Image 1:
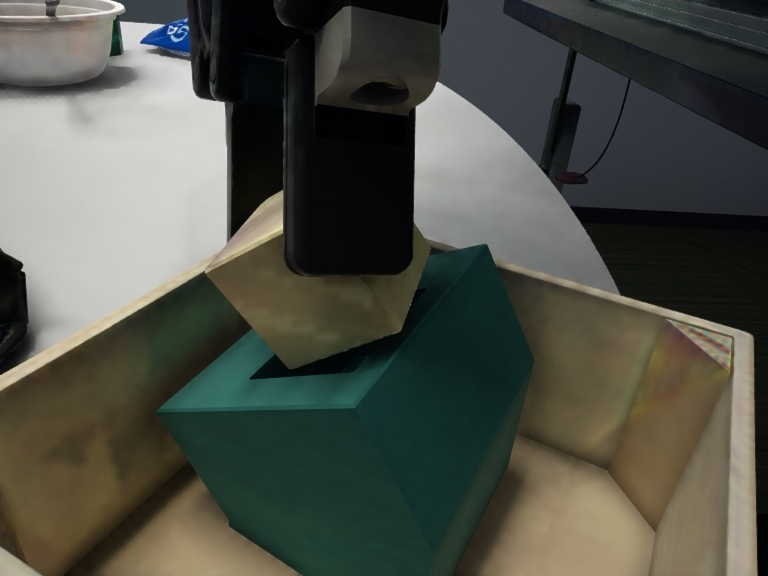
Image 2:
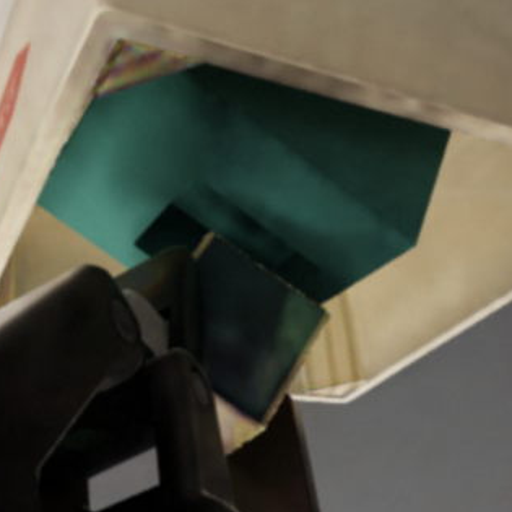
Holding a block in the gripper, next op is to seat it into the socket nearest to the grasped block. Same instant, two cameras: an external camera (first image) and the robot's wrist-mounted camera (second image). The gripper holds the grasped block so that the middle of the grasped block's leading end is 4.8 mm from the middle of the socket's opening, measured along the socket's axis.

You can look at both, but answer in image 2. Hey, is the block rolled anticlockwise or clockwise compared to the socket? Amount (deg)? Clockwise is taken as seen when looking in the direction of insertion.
11 degrees anticlockwise
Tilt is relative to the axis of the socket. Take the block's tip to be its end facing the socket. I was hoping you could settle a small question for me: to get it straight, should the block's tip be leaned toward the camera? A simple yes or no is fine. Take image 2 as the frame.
No
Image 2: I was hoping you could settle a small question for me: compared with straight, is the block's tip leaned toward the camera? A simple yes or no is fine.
Yes
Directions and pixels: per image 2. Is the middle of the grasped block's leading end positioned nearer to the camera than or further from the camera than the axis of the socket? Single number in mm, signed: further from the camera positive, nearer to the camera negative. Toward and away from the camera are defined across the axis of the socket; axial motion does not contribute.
2
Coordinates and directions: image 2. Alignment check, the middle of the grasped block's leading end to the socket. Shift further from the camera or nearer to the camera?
nearer
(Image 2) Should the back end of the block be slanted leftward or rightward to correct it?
It should be slanted rightward.
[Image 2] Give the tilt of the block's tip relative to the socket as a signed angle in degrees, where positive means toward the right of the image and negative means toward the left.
+7°
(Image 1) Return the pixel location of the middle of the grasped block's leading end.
(363, 308)
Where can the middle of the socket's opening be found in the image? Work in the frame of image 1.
(338, 333)
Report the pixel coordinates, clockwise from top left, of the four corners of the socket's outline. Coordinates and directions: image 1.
(247, 379), (327, 304), (427, 287), (353, 372)
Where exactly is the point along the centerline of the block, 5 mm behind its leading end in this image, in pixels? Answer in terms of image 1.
(350, 291)
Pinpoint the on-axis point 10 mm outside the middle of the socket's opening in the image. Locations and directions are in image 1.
(318, 295)
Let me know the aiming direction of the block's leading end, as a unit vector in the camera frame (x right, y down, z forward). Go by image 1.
[0.55, 0.74, 0.38]
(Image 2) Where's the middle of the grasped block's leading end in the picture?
(251, 297)
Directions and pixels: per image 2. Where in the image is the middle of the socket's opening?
(221, 256)
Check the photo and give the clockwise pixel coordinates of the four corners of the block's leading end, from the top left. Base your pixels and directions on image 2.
(210, 228), (333, 312), (286, 356), (181, 283)
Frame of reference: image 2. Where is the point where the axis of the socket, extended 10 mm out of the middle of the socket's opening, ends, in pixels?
(203, 290)
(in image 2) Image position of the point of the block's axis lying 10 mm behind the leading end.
(227, 333)
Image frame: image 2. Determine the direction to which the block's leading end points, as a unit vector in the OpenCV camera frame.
[0.52, -0.69, 0.50]
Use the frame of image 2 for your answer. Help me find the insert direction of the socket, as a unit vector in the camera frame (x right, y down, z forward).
[0.39, -0.68, 0.63]
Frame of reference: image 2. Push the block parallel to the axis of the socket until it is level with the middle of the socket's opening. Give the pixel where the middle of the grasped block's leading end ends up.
(258, 280)
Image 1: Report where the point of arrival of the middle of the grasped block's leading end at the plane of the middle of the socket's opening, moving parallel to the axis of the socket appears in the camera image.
(372, 327)
